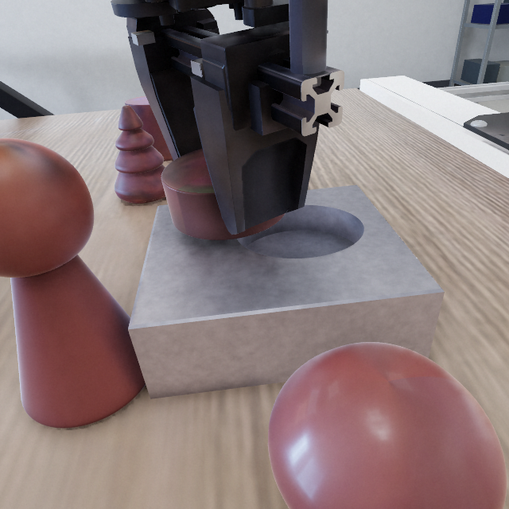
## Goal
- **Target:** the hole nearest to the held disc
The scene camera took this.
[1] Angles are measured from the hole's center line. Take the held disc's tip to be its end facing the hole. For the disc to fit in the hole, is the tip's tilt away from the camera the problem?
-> Yes

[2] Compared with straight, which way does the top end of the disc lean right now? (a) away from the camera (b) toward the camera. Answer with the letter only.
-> b

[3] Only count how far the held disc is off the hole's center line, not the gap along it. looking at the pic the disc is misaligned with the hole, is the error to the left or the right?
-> to the left

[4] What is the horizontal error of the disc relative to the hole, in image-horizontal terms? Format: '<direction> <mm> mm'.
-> left 23.7 mm

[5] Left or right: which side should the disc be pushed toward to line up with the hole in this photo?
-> right

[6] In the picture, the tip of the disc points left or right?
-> right

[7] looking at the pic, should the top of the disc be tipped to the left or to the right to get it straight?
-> right

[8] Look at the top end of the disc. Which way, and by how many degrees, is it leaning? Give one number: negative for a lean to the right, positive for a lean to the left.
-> +2°

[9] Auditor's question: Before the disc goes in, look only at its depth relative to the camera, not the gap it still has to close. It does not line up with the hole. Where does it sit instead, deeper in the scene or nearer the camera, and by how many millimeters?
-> Deeper in the scene, 8.3 mm

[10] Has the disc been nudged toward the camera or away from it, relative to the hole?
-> Away from it

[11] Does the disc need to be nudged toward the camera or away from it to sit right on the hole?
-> Toward it
